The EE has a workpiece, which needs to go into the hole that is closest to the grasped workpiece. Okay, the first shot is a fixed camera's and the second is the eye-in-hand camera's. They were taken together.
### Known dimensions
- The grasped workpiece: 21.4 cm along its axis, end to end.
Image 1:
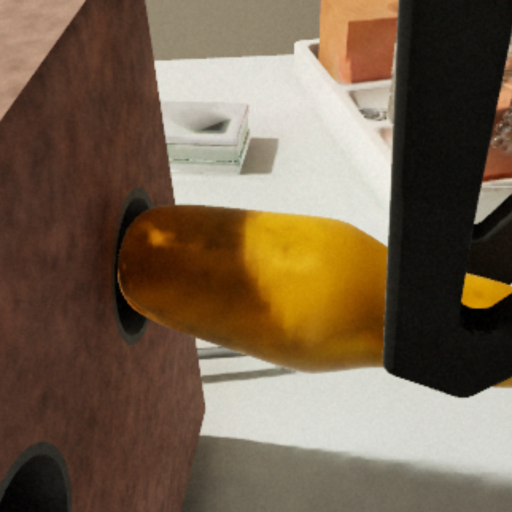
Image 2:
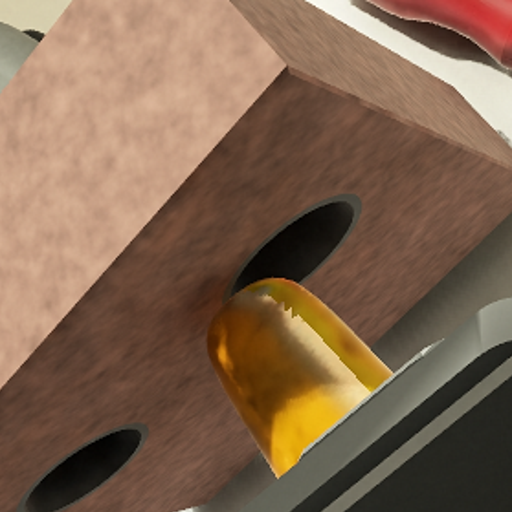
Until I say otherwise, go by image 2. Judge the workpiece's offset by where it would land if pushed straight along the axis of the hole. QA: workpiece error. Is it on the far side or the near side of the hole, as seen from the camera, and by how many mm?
Near side, 6.9 mm
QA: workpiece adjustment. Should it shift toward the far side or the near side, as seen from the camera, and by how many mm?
Far side, 6.9 mm
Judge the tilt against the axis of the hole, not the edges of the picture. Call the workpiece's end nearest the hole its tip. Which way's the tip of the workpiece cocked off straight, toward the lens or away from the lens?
Toward
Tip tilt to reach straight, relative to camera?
8.9° away from the camera.
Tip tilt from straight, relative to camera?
8.9° toward the camera.
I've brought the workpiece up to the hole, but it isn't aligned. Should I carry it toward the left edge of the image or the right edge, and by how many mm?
The right edge, 11.3 mm
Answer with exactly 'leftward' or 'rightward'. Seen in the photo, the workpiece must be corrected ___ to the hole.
rightward
